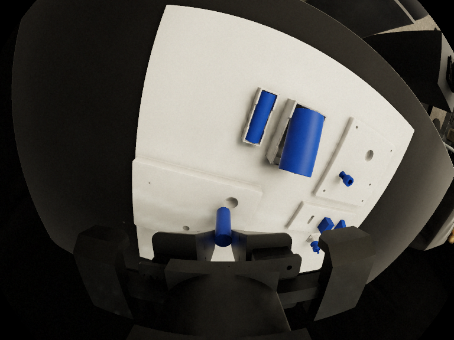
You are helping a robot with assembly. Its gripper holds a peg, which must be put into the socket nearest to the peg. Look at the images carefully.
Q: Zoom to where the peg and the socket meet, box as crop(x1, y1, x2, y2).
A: crop(180, 170, 280, 270)
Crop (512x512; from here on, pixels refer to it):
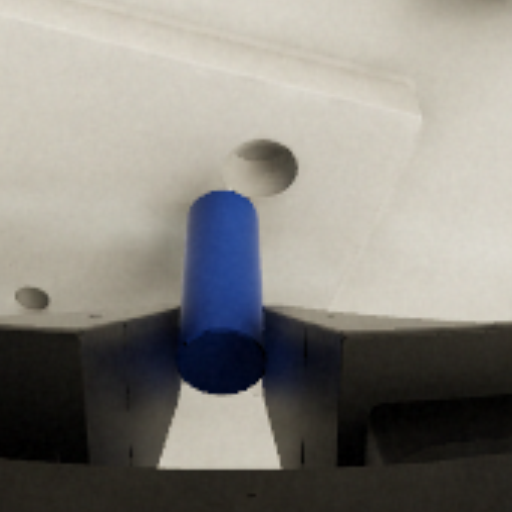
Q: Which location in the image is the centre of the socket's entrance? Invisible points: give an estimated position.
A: (260, 170)
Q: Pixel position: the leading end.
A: (222, 220)
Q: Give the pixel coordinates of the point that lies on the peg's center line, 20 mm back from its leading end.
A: (222, 271)
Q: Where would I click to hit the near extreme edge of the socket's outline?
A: (259, 140)
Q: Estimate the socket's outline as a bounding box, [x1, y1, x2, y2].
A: [223, 140, 297, 197]
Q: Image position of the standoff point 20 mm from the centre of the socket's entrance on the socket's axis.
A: (263, 230)
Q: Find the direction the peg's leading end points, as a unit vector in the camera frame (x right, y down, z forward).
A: [-0.01, -0.31, 0.95]
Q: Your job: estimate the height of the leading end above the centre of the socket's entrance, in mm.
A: 8.5
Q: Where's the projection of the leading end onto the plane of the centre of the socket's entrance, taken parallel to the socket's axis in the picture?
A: (222, 195)
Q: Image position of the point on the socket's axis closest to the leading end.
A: (261, 194)
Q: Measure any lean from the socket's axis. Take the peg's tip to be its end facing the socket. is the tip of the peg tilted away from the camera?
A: yes
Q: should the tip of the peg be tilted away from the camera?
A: no
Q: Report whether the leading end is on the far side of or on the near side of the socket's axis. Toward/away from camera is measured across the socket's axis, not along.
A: Far side
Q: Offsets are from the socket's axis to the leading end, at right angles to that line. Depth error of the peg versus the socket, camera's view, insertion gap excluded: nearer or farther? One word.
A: farther
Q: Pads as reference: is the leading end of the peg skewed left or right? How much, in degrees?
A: 0.7° left
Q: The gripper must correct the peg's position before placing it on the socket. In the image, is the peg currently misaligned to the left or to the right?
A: To the left
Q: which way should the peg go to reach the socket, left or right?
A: right
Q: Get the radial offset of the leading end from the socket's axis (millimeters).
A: 11.3
